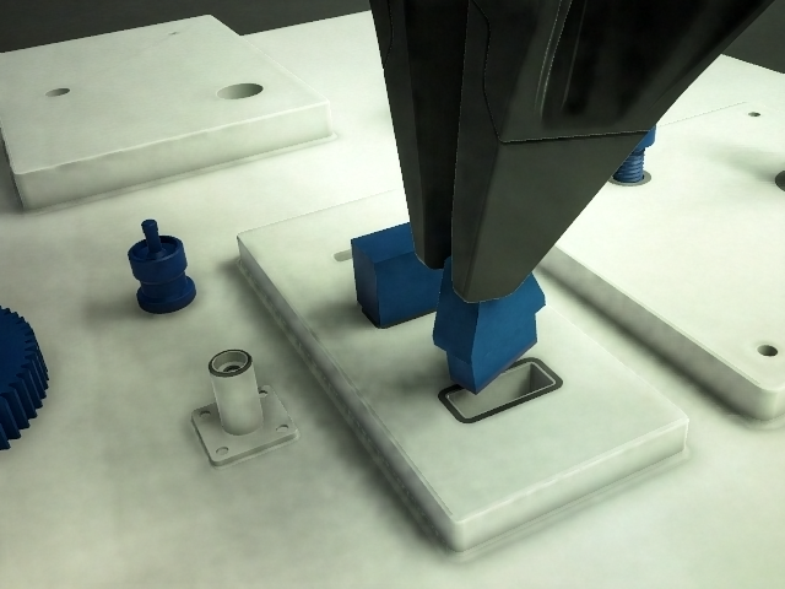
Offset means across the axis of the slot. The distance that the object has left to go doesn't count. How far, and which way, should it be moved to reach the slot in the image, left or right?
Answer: 1.1 mm right
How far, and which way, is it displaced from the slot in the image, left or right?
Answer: 1.1 mm left
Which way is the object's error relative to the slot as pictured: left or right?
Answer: Left
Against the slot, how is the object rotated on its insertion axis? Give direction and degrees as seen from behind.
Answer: Anticlockwise 16°
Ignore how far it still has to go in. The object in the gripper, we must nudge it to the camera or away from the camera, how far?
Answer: To the camera, 4.9 mm.
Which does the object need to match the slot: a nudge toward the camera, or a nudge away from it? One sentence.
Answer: It needs a nudge toward the camera.
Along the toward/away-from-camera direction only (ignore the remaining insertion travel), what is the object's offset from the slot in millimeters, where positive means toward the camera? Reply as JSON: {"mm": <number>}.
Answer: {"mm": -4.9}
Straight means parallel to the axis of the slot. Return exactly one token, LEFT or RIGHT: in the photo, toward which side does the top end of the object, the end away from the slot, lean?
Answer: LEFT
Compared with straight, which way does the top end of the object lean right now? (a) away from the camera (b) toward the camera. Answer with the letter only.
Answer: b
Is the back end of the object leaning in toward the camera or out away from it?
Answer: toward
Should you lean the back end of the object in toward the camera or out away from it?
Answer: away
